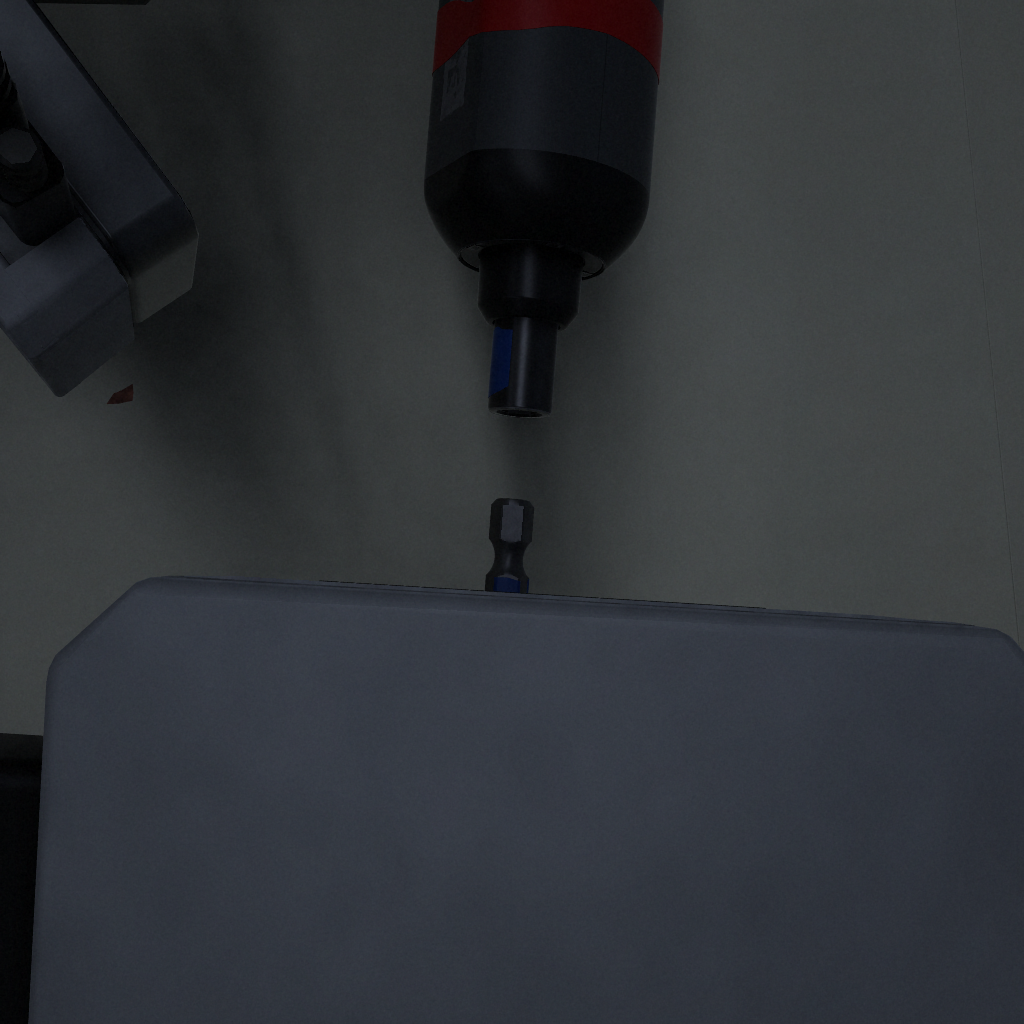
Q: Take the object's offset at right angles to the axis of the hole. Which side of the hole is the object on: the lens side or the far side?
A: the far side
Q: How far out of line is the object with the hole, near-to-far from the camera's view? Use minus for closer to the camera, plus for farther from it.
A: +4.9 mm
